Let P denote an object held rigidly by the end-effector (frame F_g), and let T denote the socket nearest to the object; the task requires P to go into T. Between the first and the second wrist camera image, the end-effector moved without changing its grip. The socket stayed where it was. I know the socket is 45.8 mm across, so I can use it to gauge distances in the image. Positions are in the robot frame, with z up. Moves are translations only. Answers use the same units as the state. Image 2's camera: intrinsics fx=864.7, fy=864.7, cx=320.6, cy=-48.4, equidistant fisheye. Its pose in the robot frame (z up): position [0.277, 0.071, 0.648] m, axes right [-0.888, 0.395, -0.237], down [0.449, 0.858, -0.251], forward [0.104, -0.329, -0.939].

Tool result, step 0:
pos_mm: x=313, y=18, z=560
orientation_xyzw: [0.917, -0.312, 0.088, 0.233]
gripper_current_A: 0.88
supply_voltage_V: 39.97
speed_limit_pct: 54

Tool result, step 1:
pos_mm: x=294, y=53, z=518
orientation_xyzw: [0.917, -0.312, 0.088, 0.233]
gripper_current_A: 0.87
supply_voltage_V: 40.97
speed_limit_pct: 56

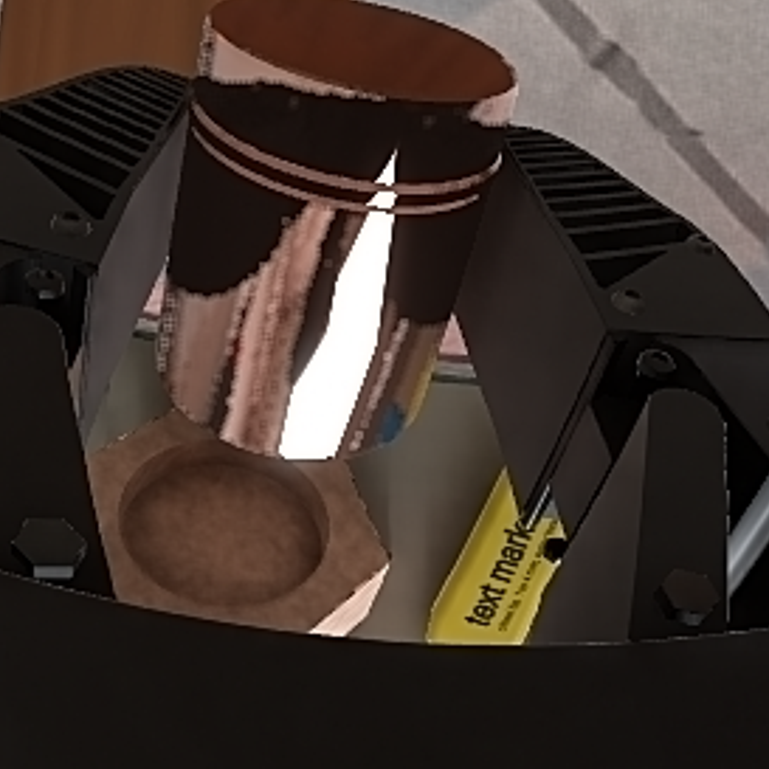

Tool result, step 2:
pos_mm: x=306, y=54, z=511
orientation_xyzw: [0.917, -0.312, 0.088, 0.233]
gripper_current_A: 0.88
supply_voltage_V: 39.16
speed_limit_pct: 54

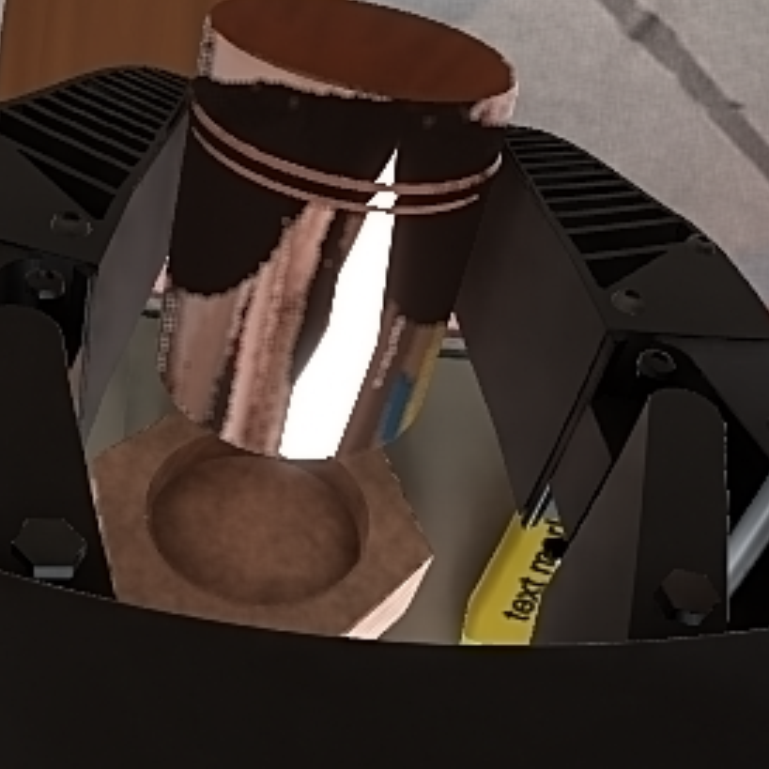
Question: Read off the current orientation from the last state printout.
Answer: [0.917, -0.312, 0.088, 0.233]
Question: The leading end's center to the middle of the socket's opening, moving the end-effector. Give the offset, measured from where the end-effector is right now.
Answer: x=31, y=29, z=-33
